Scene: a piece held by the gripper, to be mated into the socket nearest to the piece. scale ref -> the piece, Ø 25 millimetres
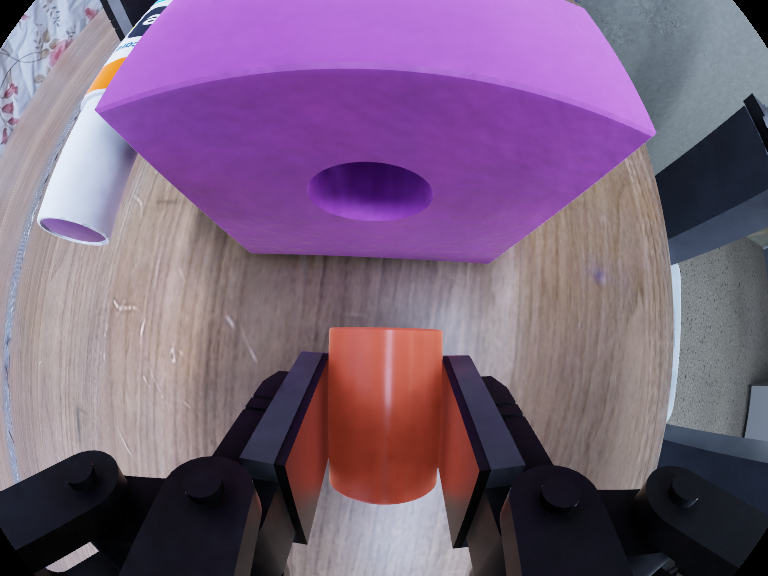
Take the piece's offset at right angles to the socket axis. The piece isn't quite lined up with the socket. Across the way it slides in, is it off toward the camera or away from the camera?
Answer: away

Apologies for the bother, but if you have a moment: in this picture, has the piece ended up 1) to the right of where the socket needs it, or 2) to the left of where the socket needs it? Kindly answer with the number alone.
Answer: 1
